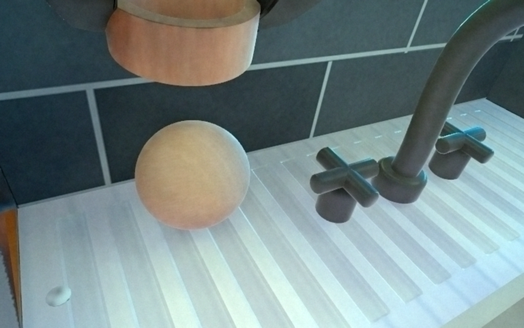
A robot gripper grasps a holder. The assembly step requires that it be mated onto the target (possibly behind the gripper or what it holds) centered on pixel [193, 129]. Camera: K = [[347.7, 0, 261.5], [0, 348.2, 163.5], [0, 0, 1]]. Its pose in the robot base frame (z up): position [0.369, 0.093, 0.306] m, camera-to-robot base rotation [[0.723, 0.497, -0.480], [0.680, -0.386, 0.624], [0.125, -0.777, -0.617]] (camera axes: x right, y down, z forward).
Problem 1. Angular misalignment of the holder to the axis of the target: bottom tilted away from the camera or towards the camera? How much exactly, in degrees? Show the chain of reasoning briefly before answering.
Bottom at (183, 46)
10 mm back along its center line: (184, 12)
If it were straight, that would be at (182, 10)
The difference has a component of 1.3 px towards the camera
At about 1.09 px/mm, that's 1.3 / 1.09 = 1.2 mm
Its top leans asin(1.2 / 10) = 7° that way, so its bottom points away from the camera
Answer: away, 7°

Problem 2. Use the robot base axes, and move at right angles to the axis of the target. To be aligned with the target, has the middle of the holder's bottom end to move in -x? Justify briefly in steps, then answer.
Move right ≈ 2.9 mm, along [0.61, 0.80, 0.00]
Move away from the camera ≈ -1.1 mm, along [-0.80, 0.61, 0.00]
x: 2.9 × 0.61 + -1.1 × -0.8 = 2.6 mm
Answer: no

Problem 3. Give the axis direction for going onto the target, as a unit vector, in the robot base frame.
[0.00, 0.00, -1.00]

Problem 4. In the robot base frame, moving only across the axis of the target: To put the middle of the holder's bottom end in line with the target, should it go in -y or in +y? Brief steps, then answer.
Move right ≈ 2.9 mm, along [0.61, 0.80, 0.00]
Move away from the camera ≈ -1.1 mm, along [-0.80, 0.61, 0.00]
y: 2.9 × 0.8 + -1.1 × 0.61 = 1.6 mm
Answer: +y

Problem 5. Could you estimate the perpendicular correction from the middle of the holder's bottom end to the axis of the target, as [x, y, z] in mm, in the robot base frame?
[2.6, 1.6, 0.0]

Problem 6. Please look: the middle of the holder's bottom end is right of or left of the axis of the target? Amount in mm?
left, 2.9 mm

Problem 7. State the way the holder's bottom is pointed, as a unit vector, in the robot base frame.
[-0.11, 0.05, -0.99]

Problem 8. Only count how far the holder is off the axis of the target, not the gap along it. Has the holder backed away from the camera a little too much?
Yes

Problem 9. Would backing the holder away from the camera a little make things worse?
Yes

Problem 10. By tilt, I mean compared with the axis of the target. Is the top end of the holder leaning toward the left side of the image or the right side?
Right side

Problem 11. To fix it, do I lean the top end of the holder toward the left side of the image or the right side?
Left side
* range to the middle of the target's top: 12.2 cm
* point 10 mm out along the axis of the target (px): (193, 103)
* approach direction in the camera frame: [-0.12, 0.78, 0.62]
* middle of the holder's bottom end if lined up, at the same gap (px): (193, 48)
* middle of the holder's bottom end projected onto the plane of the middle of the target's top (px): (184, 127)
